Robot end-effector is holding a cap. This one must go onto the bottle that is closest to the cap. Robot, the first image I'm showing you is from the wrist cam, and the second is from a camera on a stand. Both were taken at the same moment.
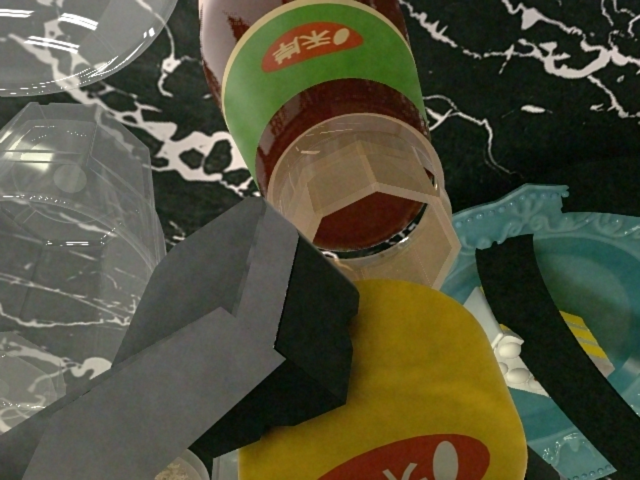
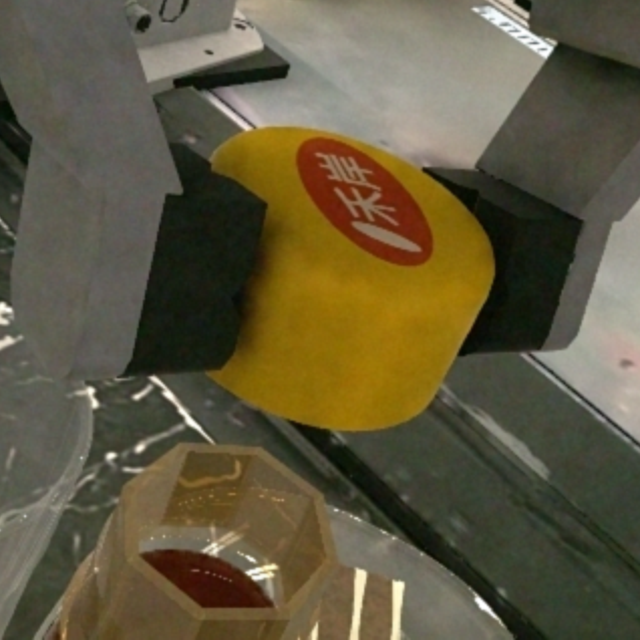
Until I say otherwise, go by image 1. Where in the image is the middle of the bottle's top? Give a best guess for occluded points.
(377, 257)

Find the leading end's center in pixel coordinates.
(367, 380)

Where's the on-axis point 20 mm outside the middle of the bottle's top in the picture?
(409, 344)

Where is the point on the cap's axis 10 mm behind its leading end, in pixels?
(378, 441)

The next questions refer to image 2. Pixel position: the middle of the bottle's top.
(232, 525)

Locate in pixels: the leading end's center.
(304, 328)

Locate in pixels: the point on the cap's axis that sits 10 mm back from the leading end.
(338, 253)

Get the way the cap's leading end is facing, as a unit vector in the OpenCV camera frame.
[-0.39, 0.82, 0.41]

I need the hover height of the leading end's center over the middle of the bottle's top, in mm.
24.6

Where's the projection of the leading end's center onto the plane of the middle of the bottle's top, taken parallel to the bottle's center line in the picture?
(240, 482)

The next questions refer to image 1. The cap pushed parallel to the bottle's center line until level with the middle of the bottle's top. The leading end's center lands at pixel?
(336, 266)

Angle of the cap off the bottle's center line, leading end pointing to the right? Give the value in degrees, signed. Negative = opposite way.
4

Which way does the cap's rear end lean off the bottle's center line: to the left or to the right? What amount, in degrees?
4° left

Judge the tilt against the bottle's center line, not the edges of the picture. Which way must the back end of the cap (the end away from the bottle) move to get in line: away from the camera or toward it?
Away from the camera

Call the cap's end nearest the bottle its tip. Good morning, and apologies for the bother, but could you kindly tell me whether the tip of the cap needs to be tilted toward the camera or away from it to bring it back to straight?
Toward
